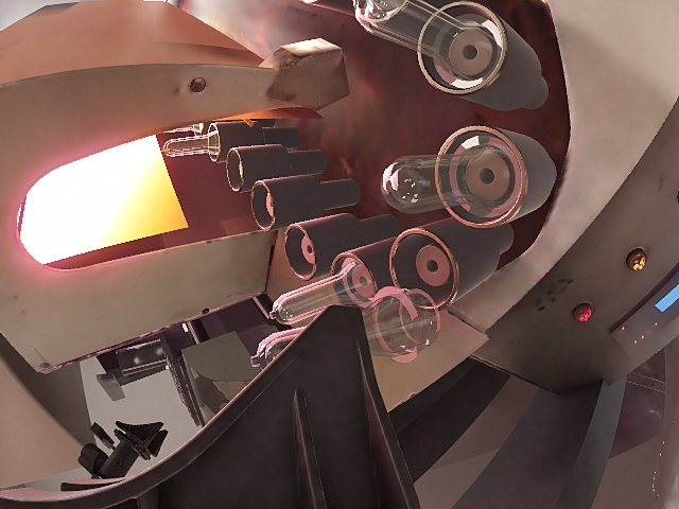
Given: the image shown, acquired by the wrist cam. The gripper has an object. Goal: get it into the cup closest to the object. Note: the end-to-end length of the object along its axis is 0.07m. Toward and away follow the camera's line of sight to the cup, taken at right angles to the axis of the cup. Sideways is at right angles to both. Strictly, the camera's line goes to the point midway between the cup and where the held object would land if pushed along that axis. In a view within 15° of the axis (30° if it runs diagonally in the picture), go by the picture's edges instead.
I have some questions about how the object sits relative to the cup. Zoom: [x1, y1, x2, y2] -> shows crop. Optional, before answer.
[170, 99, 580, 509]
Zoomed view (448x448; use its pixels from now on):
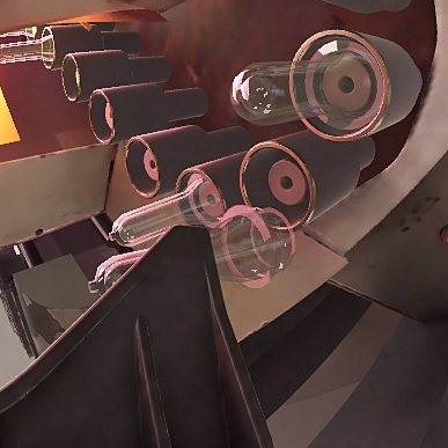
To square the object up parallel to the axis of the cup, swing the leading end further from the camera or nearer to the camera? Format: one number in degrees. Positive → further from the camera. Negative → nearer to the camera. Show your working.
If it were straight, the object would be seen about 45° from end-on
It's seen about 49° from end-on
Its rear end leans 49 - 45 = 4° further from the camera, so its leading end points nearer to the camera
Answer: 4
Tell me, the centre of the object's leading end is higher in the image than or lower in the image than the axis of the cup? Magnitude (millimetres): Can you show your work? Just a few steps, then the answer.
Leading end at [271, 239], cup at [274, 188]
Gap along the axis ≈ 12.7 mm
Pushed straight in, it lands at [290, 228]
Its miss has a component of 42.0 px toward the bottom of the picture
Scale that way ≈ 2.44 px/mm
Offset = 42.0 / 2.44 = 17.2 mm
Answer: 17.2 mm lower
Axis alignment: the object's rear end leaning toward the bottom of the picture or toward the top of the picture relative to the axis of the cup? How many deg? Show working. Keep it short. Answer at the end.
Leading end at [271, 239]
50 mm back along its center line: [151, 273]
If it were straight, that would be at [167, 299]
The difference has a component of 29.3 px toward the top of the picture
At about 3.26 px/mm, that's 29.3 / 3.26 = 9.0 mm
Its rear end leans asin(9.0 / 50) = 10° that way, so its leading end points toward the bottom of the picture
Answer: 10° up
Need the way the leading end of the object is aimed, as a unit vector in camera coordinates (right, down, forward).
[0.87, -0.11, 0.49]
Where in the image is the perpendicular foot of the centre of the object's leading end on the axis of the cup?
[254, 198]
